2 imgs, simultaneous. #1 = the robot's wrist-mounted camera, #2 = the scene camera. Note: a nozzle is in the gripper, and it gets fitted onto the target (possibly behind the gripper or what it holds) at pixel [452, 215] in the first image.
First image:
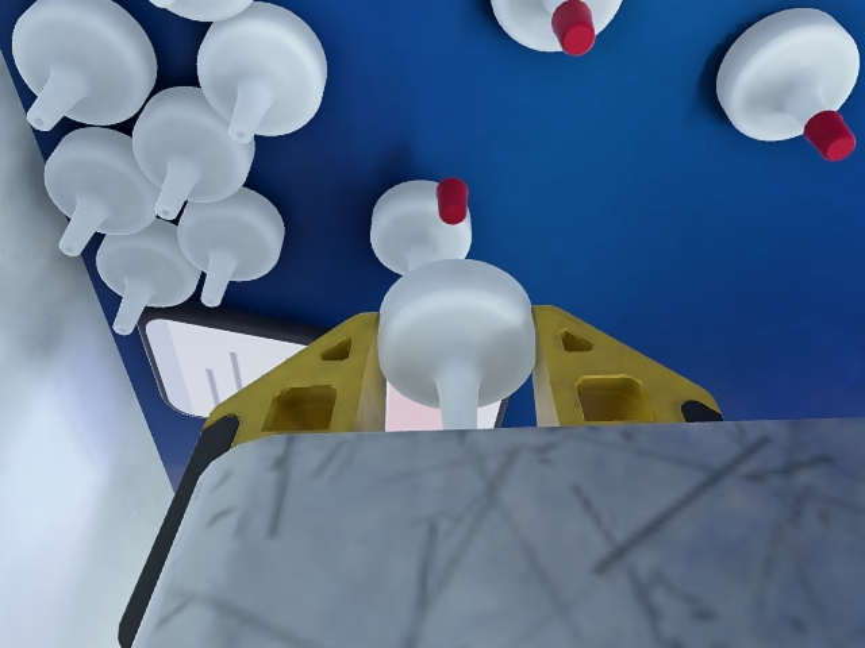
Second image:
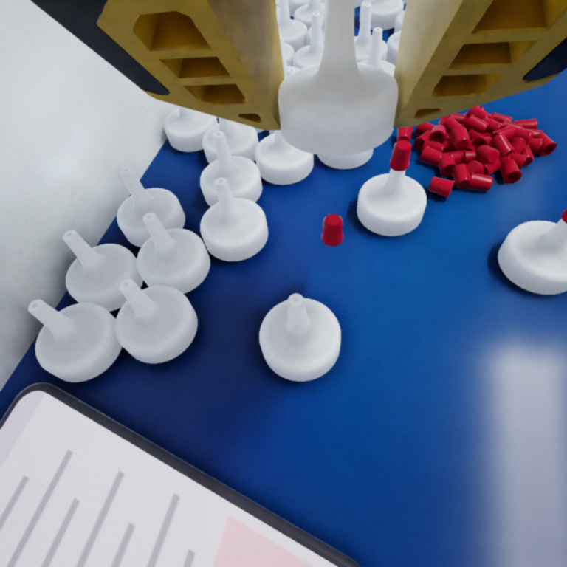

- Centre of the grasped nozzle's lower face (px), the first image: [455, 321]
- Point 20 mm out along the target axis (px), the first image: [454, 269]
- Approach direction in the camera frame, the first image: [0.00, -0.73, 0.68]
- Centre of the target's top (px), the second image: [332, 219]
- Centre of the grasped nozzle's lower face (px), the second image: [335, 125]
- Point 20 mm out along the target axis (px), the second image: [334, 177]
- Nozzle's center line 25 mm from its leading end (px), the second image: [339, 23]
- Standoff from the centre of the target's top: 37.9 mm
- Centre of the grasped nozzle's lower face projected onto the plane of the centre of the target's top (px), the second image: [333, 216]
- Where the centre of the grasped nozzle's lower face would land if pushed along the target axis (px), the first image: [452, 211]
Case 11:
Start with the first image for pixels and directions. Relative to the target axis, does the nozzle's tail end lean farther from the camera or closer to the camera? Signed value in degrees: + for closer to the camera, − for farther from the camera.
8
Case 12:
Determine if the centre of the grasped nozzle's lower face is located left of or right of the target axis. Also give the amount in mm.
Left, 0.1 mm
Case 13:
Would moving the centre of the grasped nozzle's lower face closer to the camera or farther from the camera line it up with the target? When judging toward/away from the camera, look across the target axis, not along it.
Farther
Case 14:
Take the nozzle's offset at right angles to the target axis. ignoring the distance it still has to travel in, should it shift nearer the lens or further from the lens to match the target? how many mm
further from the lens, 1.5 mm
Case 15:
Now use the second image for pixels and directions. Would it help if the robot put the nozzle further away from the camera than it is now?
No
